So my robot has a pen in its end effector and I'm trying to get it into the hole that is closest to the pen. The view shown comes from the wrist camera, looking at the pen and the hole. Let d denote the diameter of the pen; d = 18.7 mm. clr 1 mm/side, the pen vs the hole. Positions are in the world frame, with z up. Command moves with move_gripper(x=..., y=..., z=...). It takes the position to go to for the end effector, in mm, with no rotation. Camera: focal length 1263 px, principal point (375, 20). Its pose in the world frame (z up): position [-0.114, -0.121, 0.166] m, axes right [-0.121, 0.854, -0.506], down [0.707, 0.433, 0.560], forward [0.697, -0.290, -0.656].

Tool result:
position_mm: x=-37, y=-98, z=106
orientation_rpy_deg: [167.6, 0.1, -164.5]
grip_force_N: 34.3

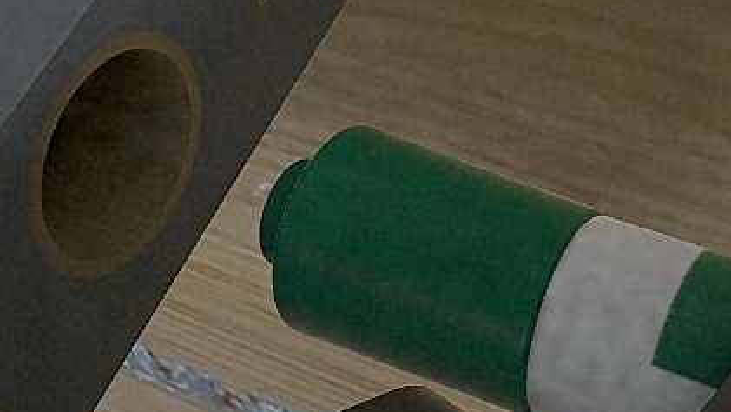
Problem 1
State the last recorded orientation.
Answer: [167.6, 0.1, -164.5]
